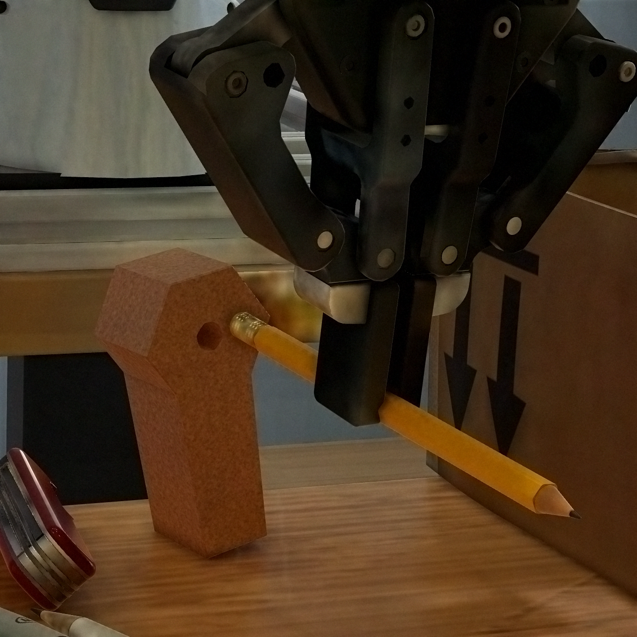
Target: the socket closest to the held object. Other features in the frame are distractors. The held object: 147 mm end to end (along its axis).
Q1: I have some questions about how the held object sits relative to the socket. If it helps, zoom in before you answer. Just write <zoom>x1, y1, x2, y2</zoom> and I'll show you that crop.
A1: <zoom>160, 240, 320, 400</zoom>
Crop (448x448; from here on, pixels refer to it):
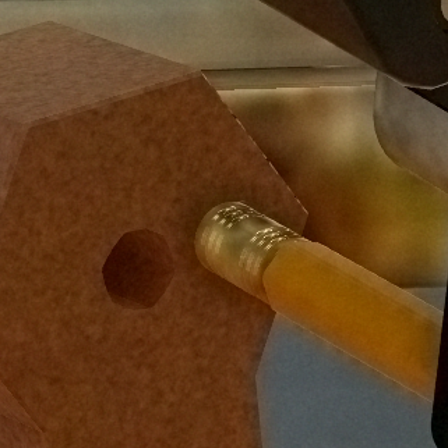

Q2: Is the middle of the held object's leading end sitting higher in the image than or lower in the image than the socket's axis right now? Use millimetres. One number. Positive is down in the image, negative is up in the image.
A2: -6.3

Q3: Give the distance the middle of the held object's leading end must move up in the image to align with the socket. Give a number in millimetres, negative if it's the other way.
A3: -6.3

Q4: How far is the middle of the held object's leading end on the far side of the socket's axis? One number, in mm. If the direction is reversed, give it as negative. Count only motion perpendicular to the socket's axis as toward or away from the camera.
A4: -2.8

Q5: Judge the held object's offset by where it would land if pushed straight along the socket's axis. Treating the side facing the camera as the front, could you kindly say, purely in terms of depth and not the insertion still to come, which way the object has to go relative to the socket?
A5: Toward the back

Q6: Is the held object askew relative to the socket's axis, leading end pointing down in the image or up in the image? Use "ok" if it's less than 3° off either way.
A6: Up

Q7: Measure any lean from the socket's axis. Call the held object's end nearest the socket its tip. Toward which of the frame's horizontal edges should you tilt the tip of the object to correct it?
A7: Toward the bottom edge

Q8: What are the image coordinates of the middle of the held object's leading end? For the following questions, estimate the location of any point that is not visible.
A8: (227, 235)

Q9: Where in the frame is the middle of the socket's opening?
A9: (138, 269)

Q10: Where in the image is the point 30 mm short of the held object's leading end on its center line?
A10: (388, 327)

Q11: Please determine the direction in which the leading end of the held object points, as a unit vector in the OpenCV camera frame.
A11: [-0.53, -0.29, 0.80]

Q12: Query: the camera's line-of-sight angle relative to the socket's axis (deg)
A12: 35°

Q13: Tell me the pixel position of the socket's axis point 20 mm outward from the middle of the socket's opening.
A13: (248, 311)

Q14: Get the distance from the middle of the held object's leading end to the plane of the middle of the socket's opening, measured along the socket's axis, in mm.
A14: 16.1 mm

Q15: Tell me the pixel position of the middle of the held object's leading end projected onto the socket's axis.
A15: (226, 303)

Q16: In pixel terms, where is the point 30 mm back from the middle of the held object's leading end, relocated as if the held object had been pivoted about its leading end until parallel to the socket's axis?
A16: (401, 299)

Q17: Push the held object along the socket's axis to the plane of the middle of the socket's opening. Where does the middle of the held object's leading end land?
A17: (139, 203)
